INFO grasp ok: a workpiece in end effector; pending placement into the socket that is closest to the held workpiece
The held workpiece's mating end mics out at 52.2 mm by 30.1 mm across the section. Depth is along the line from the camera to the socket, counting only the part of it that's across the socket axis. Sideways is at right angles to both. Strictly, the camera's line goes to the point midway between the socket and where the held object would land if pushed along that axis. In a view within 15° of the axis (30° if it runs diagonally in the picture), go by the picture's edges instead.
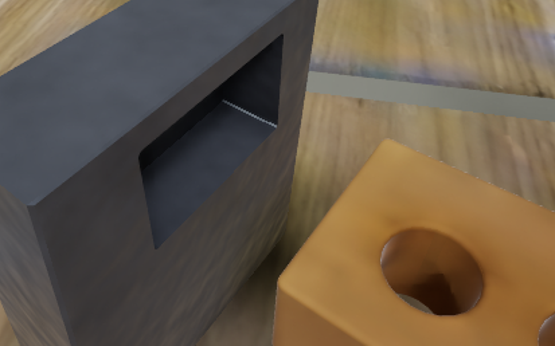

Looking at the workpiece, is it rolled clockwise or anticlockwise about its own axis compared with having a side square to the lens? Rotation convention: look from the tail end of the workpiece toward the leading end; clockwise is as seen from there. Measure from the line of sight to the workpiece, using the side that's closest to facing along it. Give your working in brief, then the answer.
Across its leading end, its midline runs from [269, 318] to [375, 170]
Square to the camera, that would run from [275, 335] to [379, 141]
So it's rolled about 35° clockwise
Answer: clockwise
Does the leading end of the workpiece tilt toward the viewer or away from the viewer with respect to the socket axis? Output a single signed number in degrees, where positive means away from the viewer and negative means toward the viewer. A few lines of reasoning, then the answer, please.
If it were straight, the workpiece would be seen about 79° from end-on
It's seen about 80° from end-on
Its tail end leans 80 - 79 = 1° away from the viewer, so its leading end points toward the viewer
Answer: -1
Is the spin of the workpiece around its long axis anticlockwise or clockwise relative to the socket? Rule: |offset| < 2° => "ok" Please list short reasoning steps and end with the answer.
Across its leading end, its midline runs from [269, 318] to [375, 170]
Matched to the socket, that would run from [269, 317] to [375, 172]
So it's rolled about 1° anticlockwise
Answer: ok
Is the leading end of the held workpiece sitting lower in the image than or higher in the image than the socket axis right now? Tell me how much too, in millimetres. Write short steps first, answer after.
Leading end at [328, 236], socket at [221, 137]
Gap along the axis ≈ 31.3 mm
Pushed straight in, it lands at [220, 174]
Its miss has a component of 32.2 px toward the bottom of the picture
Scale that way ≈ 3.87 px/mm
Offset = 32.2 / 3.87 = 8.3 mm
Answer: 8.3 mm lower
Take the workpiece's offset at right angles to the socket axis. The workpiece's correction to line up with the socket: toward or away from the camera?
Toward
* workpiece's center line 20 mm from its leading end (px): [412, 286]
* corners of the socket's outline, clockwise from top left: [138, 153], [287, 28], [277, 127], [149, 257]
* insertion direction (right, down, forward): [-0.76, -0.37, 0.53]
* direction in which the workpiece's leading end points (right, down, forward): [-0.76, -0.38, 0.53]
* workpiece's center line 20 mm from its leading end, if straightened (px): [413, 285]
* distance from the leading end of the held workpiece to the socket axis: 13.5 mm
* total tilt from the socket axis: 1°
